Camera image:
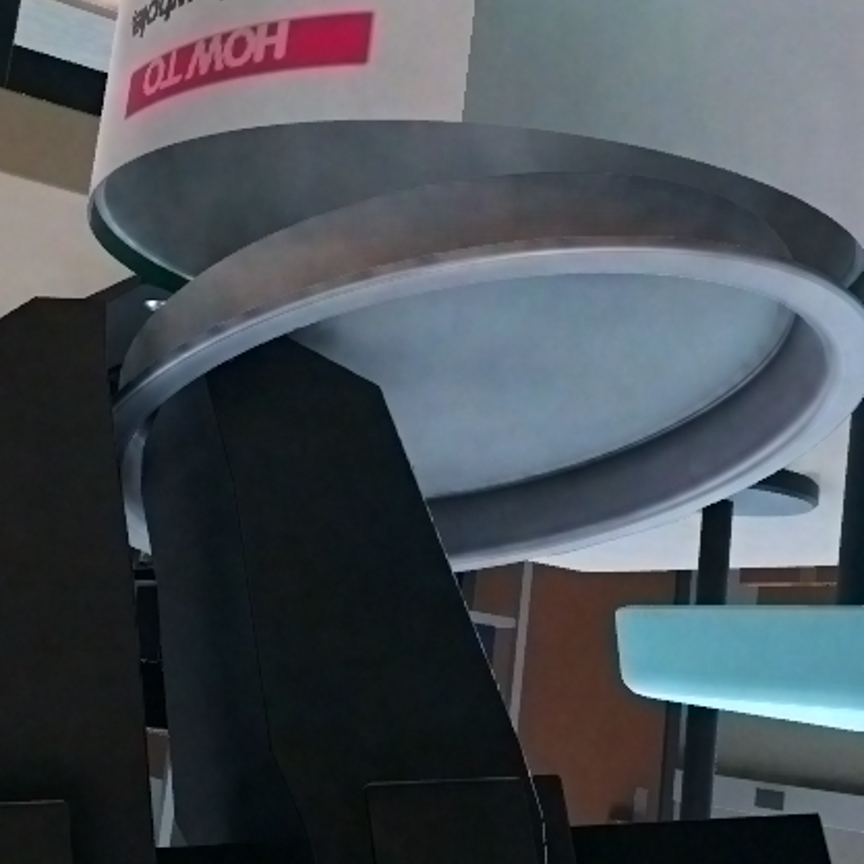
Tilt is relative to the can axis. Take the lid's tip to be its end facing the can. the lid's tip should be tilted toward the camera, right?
yes
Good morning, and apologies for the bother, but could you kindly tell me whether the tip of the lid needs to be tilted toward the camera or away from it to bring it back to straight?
Toward
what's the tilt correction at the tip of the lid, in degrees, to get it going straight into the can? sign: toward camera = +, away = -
+12°
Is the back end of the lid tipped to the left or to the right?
right
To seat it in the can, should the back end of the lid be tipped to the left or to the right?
left
